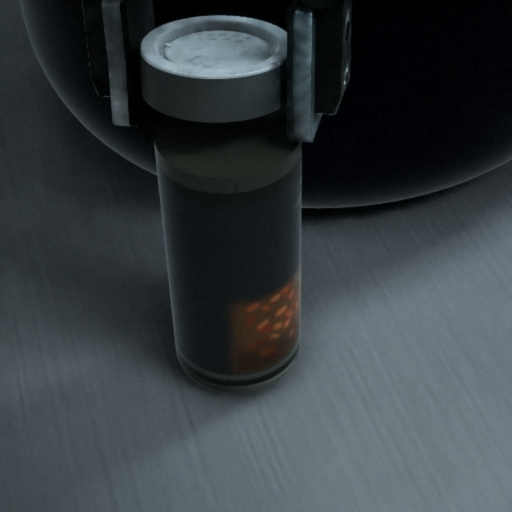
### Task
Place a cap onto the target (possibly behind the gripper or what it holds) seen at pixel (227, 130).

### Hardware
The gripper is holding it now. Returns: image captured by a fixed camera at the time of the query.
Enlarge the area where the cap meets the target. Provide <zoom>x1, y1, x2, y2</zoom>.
<zoom>90, 0, 400, 310</zoom>
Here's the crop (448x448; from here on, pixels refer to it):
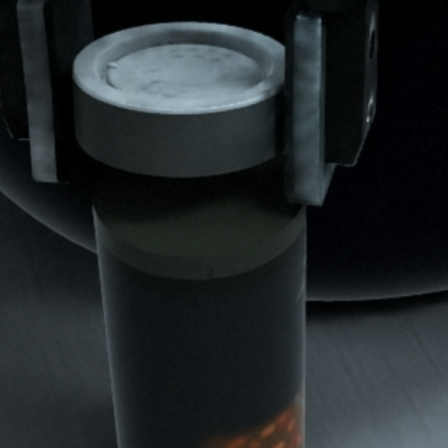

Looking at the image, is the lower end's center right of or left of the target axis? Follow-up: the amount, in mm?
Left, 2 mm

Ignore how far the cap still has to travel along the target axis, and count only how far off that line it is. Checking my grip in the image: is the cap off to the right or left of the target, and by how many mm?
Left, 2 mm

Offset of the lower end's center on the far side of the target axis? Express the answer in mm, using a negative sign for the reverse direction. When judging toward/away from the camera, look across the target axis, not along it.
4

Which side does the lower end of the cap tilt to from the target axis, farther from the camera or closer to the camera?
Closer

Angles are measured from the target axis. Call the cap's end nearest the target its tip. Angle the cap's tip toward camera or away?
away

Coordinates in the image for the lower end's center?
(184, 128)

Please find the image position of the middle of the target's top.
(198, 188)

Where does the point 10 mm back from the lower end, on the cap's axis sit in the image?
(183, 78)

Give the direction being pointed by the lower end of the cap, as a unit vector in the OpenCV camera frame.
[0.00, 0.84, 0.55]

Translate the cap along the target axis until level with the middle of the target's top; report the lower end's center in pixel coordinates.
(188, 176)

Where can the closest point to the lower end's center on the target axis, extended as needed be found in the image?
(195, 140)

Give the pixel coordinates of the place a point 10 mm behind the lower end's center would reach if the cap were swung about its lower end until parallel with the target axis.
(181, 82)
